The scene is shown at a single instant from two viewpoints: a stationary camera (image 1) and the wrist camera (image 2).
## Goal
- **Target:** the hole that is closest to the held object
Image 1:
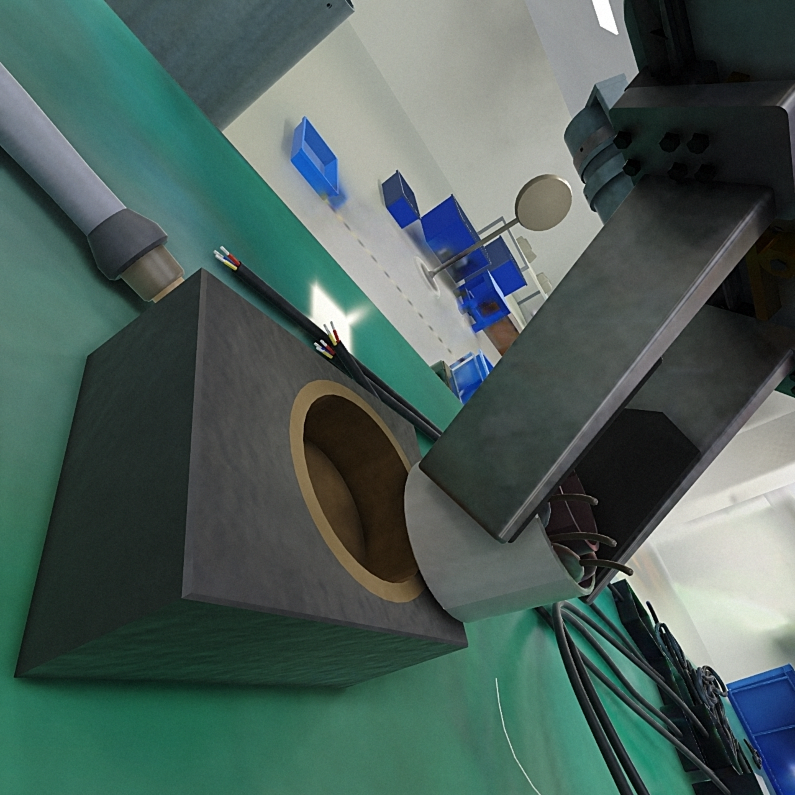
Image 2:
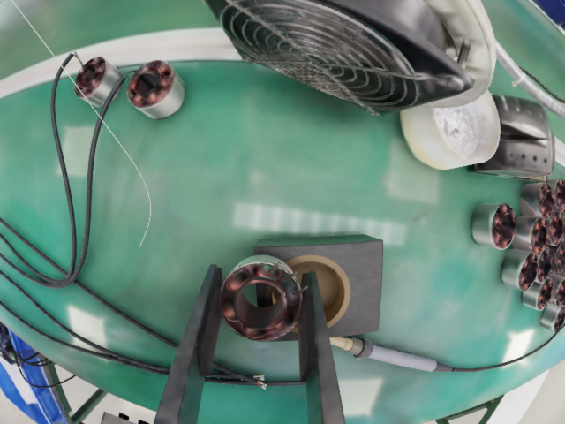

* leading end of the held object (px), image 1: (448,537)
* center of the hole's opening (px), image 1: (370,482)
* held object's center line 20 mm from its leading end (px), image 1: (513,516)
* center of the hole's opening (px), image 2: (309,296)
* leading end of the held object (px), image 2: (262,289)
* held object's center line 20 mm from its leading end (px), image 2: (261,297)
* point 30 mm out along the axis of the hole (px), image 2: (315,315)
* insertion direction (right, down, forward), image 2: [-0.02, -0.02, 1.00]
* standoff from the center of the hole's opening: 4 mm
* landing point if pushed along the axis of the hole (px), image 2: (262,287)
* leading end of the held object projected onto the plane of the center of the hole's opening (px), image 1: (437,542)
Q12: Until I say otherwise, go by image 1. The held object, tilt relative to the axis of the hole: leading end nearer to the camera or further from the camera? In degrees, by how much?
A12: 4° further
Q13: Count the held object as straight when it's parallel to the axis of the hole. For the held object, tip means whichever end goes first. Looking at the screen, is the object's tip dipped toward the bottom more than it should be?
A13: No
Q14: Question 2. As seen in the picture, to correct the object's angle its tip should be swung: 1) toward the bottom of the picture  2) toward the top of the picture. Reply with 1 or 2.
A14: 1
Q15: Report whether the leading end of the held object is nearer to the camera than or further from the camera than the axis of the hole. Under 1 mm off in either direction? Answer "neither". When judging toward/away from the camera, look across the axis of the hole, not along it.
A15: further
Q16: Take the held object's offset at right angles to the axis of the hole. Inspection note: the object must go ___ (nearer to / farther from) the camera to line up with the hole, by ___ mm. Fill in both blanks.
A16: Nearer to, 24 mm
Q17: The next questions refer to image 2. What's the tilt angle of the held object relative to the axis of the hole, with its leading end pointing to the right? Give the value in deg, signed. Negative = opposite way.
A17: -2
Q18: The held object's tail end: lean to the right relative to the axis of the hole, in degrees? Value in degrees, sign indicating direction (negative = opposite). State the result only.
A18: 2
